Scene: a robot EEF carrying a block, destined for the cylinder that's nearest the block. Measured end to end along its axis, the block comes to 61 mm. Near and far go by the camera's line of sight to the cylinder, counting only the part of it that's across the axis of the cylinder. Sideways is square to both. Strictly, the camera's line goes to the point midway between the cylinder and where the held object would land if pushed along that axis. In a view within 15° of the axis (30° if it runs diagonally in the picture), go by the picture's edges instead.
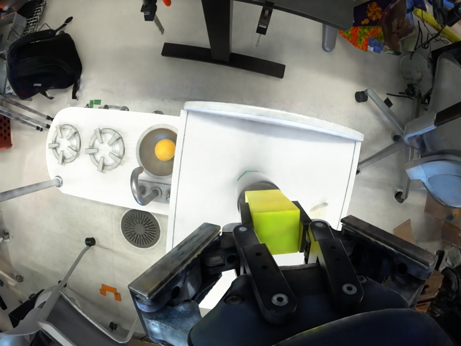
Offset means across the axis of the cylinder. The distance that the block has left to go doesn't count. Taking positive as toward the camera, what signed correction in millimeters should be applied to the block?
-2 mm
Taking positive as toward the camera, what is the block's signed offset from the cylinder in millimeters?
+2 mm
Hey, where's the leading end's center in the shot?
(262,206)
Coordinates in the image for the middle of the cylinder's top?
(261,204)
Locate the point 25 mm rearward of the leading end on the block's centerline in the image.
(267,216)
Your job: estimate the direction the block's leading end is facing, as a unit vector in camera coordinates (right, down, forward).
[-0.02, -0.14, 0.99]
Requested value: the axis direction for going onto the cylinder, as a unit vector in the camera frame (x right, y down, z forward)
[-0.01, -0.15, 0.99]
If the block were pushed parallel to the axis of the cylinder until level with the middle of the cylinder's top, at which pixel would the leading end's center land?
(260,203)
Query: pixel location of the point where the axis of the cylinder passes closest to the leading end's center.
(263,208)
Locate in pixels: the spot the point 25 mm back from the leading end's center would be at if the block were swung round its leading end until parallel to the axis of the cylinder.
(267,216)
